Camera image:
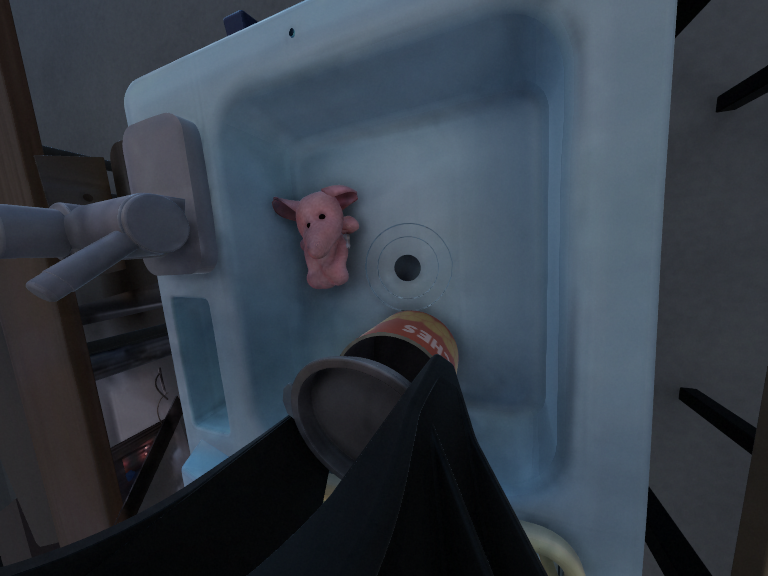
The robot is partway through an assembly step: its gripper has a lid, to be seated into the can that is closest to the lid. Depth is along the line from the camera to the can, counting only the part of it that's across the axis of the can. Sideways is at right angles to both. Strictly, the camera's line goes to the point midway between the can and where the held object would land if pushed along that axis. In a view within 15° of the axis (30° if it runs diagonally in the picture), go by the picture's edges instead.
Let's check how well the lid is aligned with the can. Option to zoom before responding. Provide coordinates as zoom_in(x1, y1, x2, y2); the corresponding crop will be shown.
zoom_in(250, 260, 500, 510)
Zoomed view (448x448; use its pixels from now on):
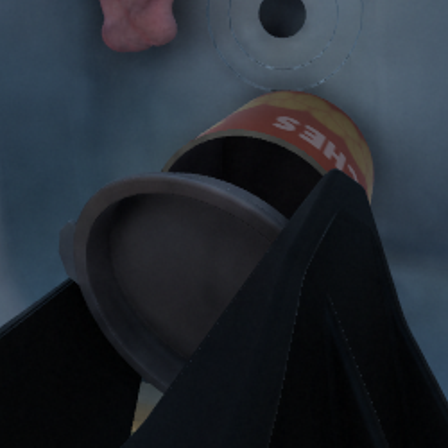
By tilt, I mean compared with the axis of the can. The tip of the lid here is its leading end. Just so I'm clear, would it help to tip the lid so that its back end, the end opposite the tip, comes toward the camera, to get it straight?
Yes
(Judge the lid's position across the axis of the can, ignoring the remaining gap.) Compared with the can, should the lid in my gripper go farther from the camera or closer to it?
It should go farther from the camera.
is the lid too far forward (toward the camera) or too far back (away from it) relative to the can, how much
too far forward, 3 mm
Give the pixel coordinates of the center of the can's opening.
(247, 237)
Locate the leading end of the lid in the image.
(214, 283)
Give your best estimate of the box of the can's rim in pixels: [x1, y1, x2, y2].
[155, 135, 355, 335]
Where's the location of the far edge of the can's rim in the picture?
(202, 309)
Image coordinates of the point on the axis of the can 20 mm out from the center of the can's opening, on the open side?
(221, 280)
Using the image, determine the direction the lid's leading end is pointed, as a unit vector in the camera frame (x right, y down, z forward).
[0.40, -0.32, 0.86]
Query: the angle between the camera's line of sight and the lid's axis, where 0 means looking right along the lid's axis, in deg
52°
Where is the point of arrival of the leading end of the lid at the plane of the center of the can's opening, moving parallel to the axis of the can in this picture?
(249, 227)
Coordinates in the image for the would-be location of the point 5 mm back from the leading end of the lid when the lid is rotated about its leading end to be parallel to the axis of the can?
(205, 297)
